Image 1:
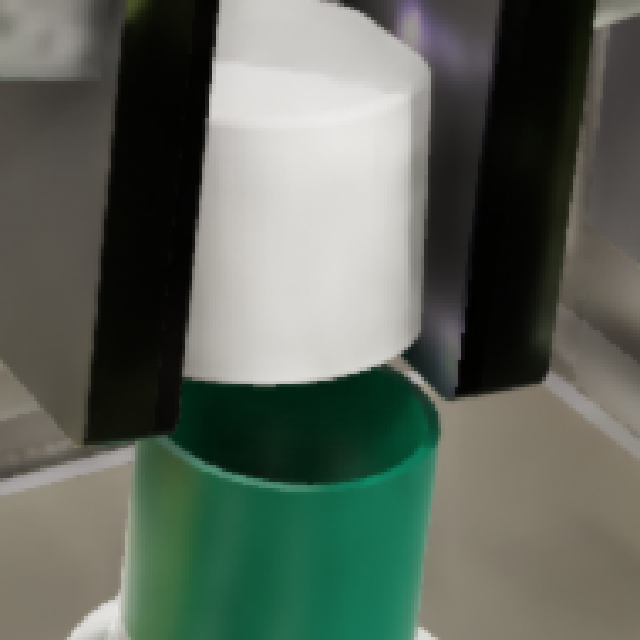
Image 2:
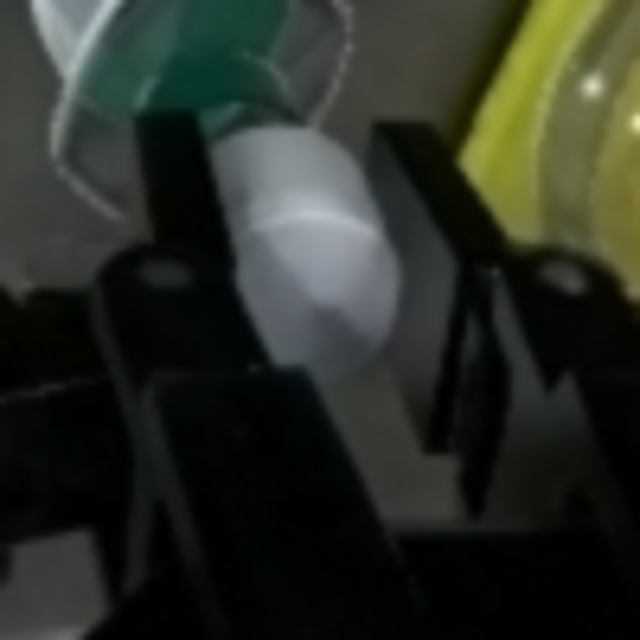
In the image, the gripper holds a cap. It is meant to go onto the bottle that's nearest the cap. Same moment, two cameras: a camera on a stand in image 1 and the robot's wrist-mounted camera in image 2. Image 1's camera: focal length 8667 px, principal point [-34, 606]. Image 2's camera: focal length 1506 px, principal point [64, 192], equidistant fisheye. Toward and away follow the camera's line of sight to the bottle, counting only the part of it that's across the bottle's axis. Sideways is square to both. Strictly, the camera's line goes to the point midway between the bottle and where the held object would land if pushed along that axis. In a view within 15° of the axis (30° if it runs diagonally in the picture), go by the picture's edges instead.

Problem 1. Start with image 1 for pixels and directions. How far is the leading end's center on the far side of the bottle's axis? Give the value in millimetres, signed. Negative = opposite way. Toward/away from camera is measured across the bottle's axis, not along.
0
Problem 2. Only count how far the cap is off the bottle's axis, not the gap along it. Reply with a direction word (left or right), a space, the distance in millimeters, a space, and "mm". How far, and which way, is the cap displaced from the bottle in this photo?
left 3 mm
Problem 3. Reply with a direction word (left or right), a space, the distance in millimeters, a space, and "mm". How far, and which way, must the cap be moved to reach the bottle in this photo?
right 3 mm
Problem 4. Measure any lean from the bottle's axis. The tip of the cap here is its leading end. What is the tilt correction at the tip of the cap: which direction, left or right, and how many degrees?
Left, 4°
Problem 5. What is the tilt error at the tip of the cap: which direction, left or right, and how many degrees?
Right, 4°
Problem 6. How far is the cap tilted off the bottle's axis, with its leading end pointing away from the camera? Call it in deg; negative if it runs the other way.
-6
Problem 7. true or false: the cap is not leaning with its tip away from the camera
true
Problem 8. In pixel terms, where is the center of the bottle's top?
[289, 413]
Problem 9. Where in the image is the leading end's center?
[250, 316]
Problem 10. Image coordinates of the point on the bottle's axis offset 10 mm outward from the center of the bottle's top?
[303, 283]
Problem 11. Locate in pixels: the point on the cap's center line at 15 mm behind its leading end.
[257, 106]
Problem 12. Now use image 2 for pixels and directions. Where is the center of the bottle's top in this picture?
[237, 176]
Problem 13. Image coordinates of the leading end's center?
[270, 213]
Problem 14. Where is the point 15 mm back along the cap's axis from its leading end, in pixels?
[294, 287]
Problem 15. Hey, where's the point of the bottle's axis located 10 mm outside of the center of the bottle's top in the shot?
[251, 211]
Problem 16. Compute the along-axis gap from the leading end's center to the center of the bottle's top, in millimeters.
7 mm
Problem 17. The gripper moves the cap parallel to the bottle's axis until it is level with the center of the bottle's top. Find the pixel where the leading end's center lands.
[259, 189]
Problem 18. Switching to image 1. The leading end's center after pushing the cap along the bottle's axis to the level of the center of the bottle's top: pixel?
[241, 407]
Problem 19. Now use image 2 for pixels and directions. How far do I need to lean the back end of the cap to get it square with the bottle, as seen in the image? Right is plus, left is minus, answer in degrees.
3°
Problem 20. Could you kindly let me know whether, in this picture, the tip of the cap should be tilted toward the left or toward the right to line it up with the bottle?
The tip should be tilted toward the left.
